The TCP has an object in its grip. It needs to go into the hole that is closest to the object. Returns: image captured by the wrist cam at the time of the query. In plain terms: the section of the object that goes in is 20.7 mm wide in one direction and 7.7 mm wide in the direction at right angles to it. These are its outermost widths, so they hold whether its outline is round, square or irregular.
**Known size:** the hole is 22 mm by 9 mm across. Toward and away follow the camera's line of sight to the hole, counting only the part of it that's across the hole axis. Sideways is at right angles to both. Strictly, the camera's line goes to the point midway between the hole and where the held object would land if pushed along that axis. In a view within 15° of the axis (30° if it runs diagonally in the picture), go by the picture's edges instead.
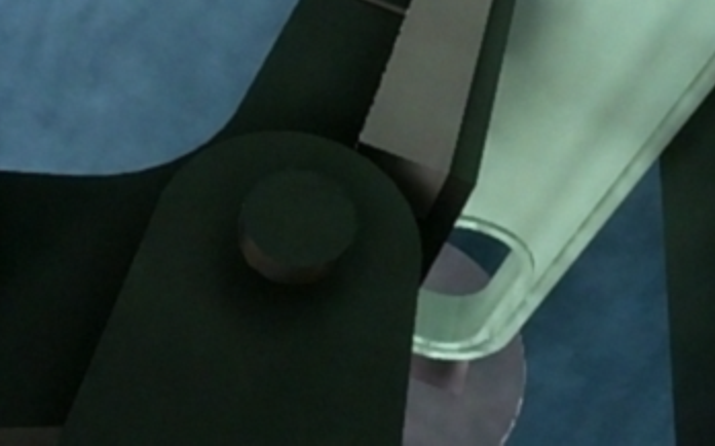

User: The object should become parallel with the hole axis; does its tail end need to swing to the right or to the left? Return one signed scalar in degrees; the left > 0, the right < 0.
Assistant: 1
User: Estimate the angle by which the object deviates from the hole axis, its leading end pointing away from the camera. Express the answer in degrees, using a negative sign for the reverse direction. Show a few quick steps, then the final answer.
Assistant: Leading end at (415, 327)
50 mm back along its center line: (569, 79)
If it were straight, that would be at (565, 73)
The difference has a component of 2.7 px nearer to the camera
At about 6.59 px/mm, that's 2.7 / 6.59 = 0.4 mm
Its tail end leans asin(0.4 / 50) = 0° that way
So: 0
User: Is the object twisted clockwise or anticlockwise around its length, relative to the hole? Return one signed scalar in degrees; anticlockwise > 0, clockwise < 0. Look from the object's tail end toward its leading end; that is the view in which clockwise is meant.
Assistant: 1
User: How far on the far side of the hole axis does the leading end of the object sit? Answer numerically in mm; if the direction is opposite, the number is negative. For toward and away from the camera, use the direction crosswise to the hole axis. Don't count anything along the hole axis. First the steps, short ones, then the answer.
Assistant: Leading end at (415, 327), hole at (400, 343)
Gap along the axis ≈ 20.5 mm
Pushed straight in, it lands at (372, 398)
Its miss has a component of 61.4 px nearer to the camera
Scale that way ≈ 6.5 px/mm
Offset = 61.4 / 6.5 = 9.4 mm
So: -9.4
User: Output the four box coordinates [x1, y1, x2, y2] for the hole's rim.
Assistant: [322, 292, 472, 396]
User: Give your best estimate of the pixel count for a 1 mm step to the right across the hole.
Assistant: 6.6
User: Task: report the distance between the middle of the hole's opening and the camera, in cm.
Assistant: 14.9 cm
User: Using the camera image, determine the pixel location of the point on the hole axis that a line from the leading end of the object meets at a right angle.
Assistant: (442, 271)
